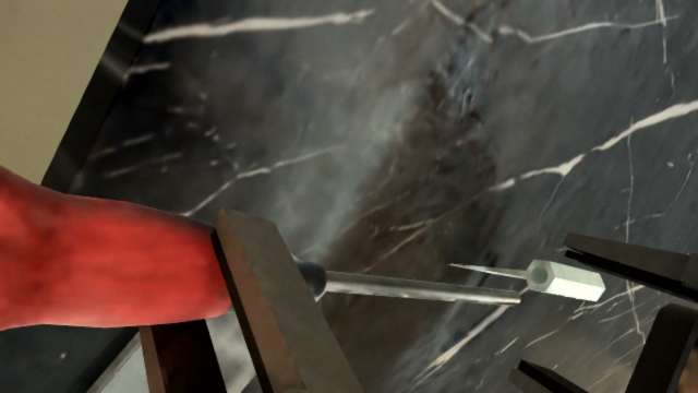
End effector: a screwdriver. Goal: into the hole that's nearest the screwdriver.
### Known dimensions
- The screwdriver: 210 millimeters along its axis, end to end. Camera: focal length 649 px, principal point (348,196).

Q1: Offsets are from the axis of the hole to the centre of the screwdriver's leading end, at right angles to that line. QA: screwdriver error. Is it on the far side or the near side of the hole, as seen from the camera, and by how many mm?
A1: Far side, 1.4 mm

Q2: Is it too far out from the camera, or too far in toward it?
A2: Too far out from the camera, 1.4 mm.

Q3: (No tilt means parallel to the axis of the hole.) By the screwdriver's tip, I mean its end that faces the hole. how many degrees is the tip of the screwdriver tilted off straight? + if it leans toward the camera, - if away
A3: -3°

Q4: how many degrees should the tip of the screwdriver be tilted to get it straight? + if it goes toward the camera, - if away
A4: +3°

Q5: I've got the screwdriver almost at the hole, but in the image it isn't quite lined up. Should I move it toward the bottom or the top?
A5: top

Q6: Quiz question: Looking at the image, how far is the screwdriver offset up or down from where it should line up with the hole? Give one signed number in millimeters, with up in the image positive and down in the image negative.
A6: -9.8 mm

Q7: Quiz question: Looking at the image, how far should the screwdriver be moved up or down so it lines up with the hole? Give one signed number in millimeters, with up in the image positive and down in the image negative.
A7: +9.8 mm

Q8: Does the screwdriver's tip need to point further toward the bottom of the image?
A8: Yes

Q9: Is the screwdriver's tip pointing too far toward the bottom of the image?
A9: No
